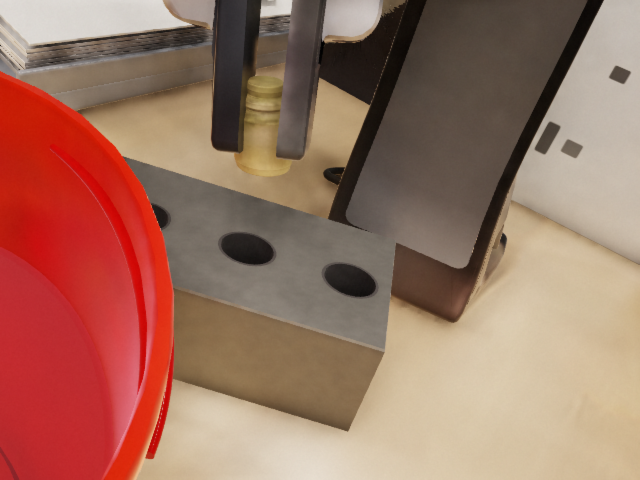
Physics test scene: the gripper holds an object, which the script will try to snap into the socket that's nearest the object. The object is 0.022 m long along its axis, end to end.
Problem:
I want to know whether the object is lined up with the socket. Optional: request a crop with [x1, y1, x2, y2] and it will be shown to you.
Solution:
[70, 0, 360, 290]
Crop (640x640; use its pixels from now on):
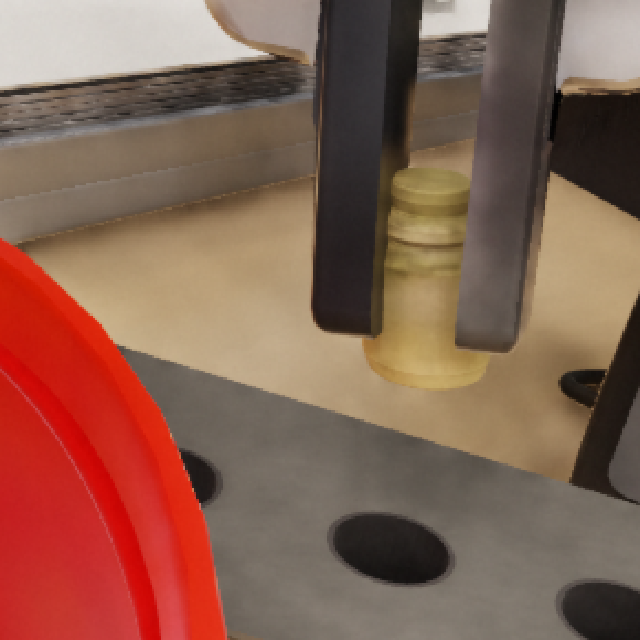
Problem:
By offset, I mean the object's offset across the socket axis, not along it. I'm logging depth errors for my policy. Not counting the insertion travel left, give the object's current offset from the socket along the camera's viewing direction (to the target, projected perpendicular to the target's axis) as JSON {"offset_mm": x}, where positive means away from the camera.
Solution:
{"offset_mm": -3.1}
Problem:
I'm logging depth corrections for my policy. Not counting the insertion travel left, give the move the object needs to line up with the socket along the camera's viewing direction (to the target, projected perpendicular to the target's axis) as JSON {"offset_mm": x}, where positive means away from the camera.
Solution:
{"offset_mm": 3.1}
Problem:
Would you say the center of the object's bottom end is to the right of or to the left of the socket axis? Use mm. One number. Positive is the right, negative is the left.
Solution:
-0.8
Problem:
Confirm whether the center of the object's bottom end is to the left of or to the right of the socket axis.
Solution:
Left
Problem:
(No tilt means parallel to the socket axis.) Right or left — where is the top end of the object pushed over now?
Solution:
It is pushed over to the left.
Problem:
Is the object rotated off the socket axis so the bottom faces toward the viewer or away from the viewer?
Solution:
Toward
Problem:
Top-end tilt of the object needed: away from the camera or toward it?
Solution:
The top end needs tilting 3.3° toward the camera.
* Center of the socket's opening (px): (391, 548)
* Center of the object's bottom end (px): (426, 367)
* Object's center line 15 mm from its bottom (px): (430, 242)
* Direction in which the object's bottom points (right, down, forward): [-0.08, 0.83, 0.54]
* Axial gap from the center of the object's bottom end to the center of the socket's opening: 29.1 mm
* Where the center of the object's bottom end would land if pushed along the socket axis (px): (382, 561)
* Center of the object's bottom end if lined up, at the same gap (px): (436, 355)
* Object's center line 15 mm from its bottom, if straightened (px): (453, 249)
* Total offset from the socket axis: 3.2 mm
